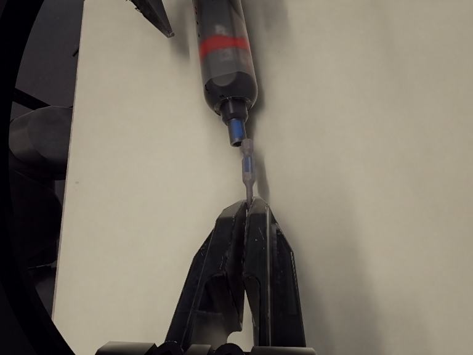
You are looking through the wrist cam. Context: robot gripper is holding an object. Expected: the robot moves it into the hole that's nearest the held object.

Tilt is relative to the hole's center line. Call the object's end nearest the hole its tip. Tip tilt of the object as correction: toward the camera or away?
As correction, the tip should be tilted 12° toward the camera.
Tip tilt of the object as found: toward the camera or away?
As found, the tip is tilted 12° away from the camera.
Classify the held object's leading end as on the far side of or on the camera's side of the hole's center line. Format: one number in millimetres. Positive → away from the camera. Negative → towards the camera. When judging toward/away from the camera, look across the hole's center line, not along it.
-5
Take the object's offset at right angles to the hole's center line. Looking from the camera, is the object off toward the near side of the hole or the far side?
Near side
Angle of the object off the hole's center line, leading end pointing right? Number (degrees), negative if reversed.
6
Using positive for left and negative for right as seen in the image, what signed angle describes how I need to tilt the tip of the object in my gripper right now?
6°
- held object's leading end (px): [247, 140]
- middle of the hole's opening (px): [239, 144]
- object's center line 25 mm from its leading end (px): [249, 180]
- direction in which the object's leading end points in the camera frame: [-0.02, -0.91, 0.41]
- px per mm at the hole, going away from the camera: 0.6
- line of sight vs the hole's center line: 69°
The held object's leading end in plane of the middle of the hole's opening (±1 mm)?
yes
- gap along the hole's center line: 1 mm
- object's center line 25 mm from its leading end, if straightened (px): [254, 182]
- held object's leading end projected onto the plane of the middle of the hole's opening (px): [246, 139]
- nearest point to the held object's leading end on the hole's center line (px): [239, 145]
